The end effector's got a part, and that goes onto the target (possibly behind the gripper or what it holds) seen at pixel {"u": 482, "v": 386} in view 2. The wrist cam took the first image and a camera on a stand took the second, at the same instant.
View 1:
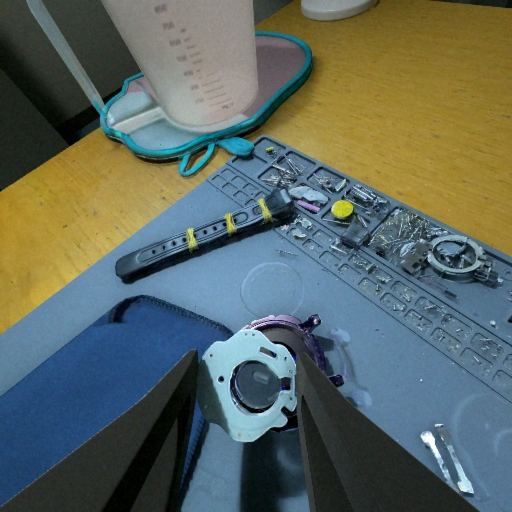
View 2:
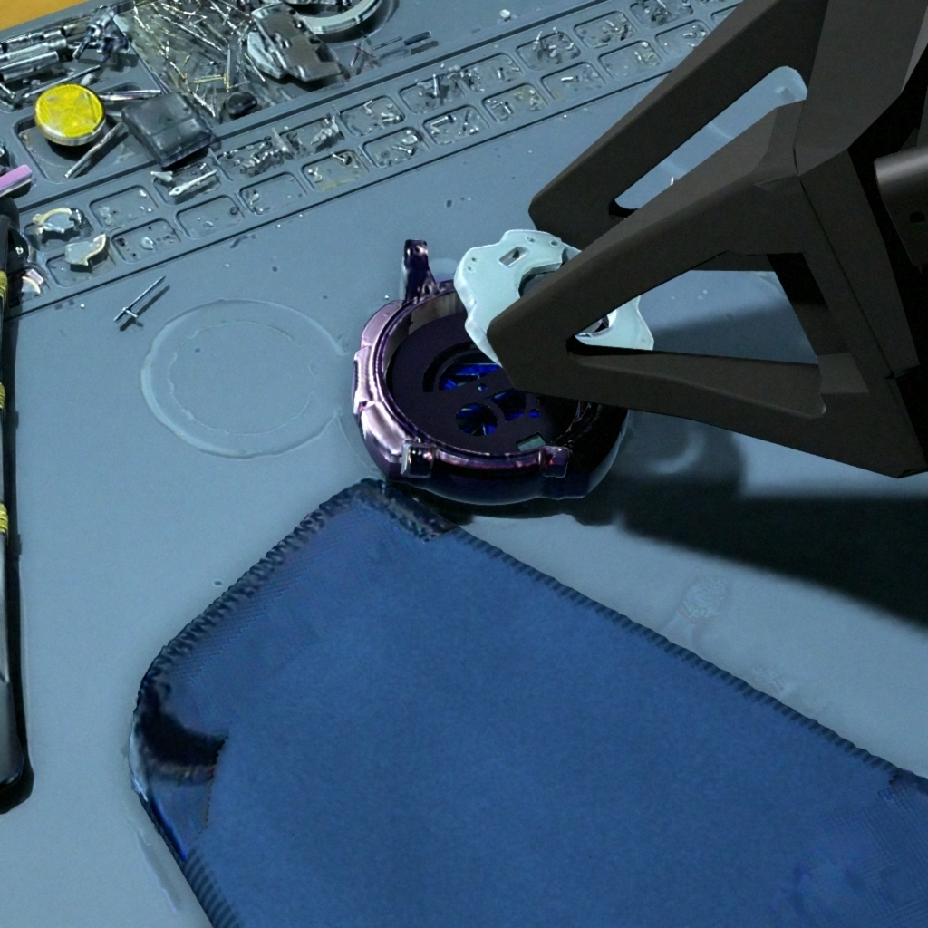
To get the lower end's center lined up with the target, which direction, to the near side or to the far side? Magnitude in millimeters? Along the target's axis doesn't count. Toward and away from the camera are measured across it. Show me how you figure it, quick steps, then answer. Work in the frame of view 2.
Lower end at [550, 317], target at [482, 386]
Gap along the axis ≈ 33.2 mm
Pushed straight on, it lands at [531, 428]
Its miss has a component of 33.5 px to the near side
Scale that way ≈ 3.99 px/mm
Offset = 33.5 / 3.99 = 8.4 mm
=> Far side, 8.4 mm
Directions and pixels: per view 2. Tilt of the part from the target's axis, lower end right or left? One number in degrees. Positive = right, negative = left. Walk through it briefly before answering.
Lower end at [550, 317]
10 mm back along its center line: [571, 280]
If it were straight, that would be at [557, 282]
The difference has a component of 14.2 px right
At about 5.45 px/mm, that's 14.2 / 5.45 = 2.6 mm
Its top leans asin(2.6 / 10) = 15° that way, so its lower end points left
=> -15
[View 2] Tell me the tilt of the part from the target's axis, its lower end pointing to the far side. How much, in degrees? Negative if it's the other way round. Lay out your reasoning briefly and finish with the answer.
Lower end at [550, 317]
10 mm back along its center line: [571, 280]
If it were straight, that would be at [557, 282]
The difference has a component of 5.7 px to the far side
At about 4.09 px/mm, that's 5.7 / 4.09 = 1.4 mm
Its top leans asin(1.4 / 10) = 8° that way, so its lower end points to the near side
=> -8
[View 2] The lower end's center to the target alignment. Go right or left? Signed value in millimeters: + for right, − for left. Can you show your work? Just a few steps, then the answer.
Lower end at [550, 317], target at [482, 386]
Gap along the axis ≈ 33.2 mm
Pushed straight on, it lands at [531, 428]
Its miss has a component of 55.2 px right
Scale that way ≈ 5.15 px/mm
Offset = 55.2 / 5.15 = 10.7 mm
=> -10.7
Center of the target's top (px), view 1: [275, 364]
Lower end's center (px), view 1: [247, 381]
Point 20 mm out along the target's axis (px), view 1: [270, 357]
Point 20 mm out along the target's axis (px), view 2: [492, 320]
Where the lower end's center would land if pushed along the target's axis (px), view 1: [261, 389]
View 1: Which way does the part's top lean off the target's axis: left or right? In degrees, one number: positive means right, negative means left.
9
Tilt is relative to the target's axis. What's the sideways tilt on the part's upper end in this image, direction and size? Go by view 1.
Right, 9°
